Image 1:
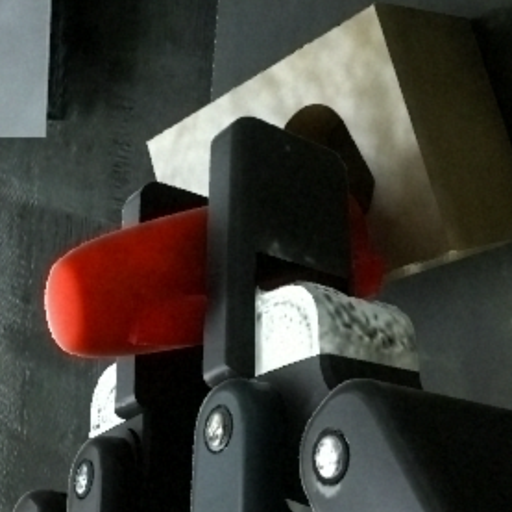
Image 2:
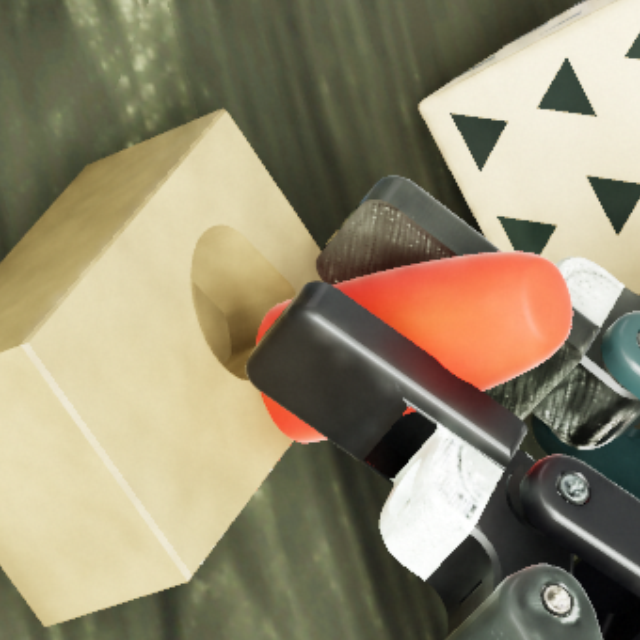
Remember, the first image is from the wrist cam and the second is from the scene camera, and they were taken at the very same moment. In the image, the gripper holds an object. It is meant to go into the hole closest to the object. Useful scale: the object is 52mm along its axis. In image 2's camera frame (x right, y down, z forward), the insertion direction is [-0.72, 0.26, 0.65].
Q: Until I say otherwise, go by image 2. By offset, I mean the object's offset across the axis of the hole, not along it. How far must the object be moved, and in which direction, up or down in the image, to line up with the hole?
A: 12.6 mm up

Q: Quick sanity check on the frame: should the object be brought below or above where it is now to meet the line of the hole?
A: Above

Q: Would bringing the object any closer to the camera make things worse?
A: No

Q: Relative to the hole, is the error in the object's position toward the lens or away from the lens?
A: Away from the lens

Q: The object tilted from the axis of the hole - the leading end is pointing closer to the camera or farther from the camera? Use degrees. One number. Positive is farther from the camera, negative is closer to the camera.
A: 5

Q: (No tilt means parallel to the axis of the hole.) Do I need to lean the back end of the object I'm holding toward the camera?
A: No.
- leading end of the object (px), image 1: (340, 251)
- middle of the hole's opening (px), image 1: (317, 174)
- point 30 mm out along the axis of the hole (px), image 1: (186, 184)
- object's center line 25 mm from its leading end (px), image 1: (225, 276)
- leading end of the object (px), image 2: (303, 373)
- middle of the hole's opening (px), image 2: (243, 303)
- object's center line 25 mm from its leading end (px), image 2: (424, 338)
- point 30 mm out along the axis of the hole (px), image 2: (396, 245)
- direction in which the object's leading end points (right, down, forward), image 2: [-0.68, 0.20, 0.71]
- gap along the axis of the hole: 1.1 mm
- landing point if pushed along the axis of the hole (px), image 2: (297, 375)
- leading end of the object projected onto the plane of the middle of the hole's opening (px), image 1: (344, 250)

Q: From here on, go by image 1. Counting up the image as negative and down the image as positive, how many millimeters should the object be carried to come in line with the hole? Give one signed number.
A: -13.4 mm

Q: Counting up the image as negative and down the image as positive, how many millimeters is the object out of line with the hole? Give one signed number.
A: +13.4 mm
